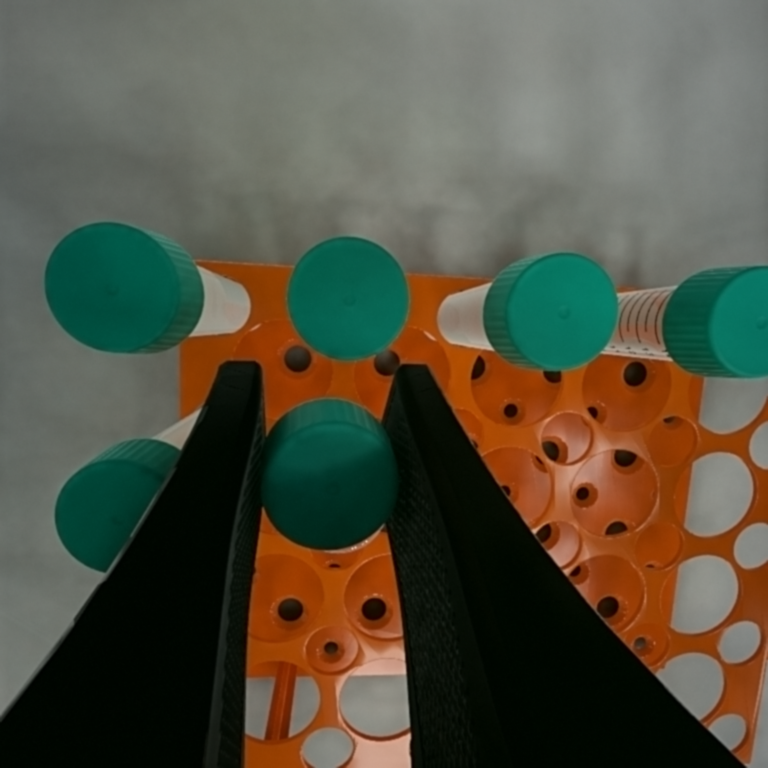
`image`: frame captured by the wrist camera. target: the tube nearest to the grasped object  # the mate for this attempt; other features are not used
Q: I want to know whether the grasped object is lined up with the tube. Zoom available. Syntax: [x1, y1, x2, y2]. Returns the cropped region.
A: [130, 290, 440, 600]
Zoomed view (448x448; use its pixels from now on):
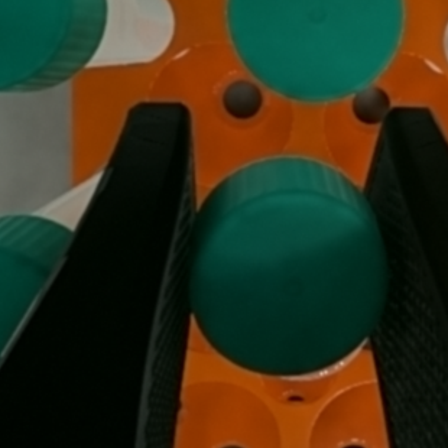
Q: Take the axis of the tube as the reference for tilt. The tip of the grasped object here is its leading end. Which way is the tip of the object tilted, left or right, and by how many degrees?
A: Left, 5.2 degrees
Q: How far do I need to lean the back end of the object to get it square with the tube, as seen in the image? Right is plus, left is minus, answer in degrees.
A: -5.2°
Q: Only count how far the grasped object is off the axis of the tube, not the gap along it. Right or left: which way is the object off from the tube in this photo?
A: It's off to the left.
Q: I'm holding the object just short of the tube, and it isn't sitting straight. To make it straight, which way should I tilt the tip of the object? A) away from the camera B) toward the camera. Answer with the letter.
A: A
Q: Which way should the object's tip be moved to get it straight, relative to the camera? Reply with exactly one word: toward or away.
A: away
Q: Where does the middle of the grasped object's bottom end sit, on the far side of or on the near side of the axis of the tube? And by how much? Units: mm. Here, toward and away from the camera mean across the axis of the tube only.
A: Near side, 8.7 mm
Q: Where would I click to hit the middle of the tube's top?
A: (303, 314)
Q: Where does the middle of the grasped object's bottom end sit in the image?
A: (285, 246)
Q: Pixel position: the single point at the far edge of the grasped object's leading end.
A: (280, 332)
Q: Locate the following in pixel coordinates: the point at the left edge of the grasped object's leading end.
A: (189, 246)
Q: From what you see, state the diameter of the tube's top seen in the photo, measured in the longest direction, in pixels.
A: 140 px
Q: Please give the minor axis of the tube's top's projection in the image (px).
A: 132 px
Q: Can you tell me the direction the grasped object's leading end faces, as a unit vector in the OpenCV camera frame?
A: [-0.18, -0.20, 0.96]
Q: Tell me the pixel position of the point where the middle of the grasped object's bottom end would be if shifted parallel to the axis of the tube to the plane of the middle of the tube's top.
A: (286, 242)
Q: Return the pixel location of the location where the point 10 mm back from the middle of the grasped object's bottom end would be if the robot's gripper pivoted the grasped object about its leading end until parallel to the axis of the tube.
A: (282, 275)
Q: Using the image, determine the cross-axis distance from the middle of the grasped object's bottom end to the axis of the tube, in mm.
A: 9.1 mm
